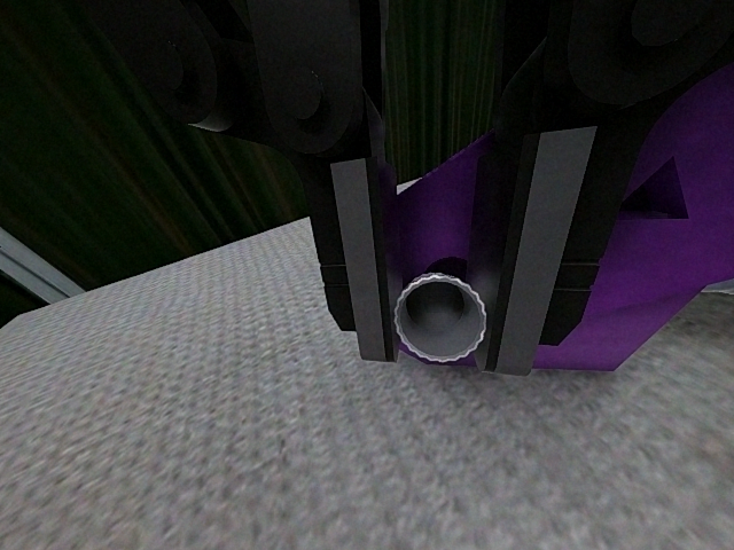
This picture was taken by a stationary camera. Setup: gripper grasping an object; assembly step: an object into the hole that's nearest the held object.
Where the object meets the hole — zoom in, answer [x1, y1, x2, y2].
[300, 200, 540, 440]
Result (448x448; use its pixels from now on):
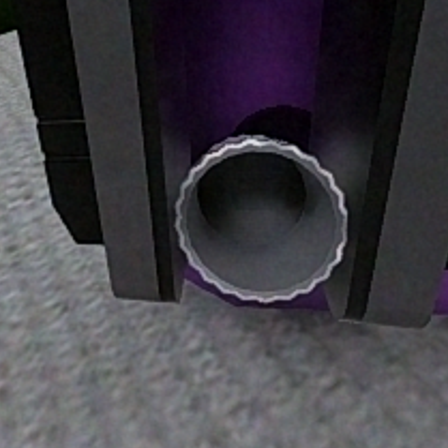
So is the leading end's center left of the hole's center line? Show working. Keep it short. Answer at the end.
Leading end at [249, 191], hole at [280, 152]
Gap along the axis ≈ 16.7 mm
Pushed straight in, it lands at [251, 136]
Its miss has a component of 28.5 px left
Scale that way ≈ 6.31 px/mm
Offset = 28.5 / 6.31 = 4.5 mm
Final answer: yes
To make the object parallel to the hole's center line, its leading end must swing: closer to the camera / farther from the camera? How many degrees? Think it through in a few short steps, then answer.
If it were straight, the object would be seen about 33° from end-on
It's seen about 11° from end-on
Its rear end leans 33 - 11 = 22° closer to the camera, so its leading end points farther from the camera
Final answer: 22° closer
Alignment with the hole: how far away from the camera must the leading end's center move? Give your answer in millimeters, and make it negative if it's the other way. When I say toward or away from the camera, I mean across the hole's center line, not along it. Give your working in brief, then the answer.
Leading end at [249, 191], hole at [280, 152]
Gap along the axis ≈ 16.7 mm
Pushed straight in, it lands at [251, 136]
Its miss has a component of 16.5 px closer to the camera
Scale that way ≈ 5.31 px/mm
Offset = 16.5 / 5.31 = 3.1 mm
Final answer: 3.1
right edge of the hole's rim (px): [336, 151]
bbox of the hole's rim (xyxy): [228, 105, 336, 194]
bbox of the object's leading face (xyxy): [191, 133, 311, 247]
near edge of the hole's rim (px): [279, 105]
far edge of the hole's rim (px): [280, 194]
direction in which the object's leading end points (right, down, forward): [0.25, -0.06, 0.97]
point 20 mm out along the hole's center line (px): [287, 227]
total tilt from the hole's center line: 23°
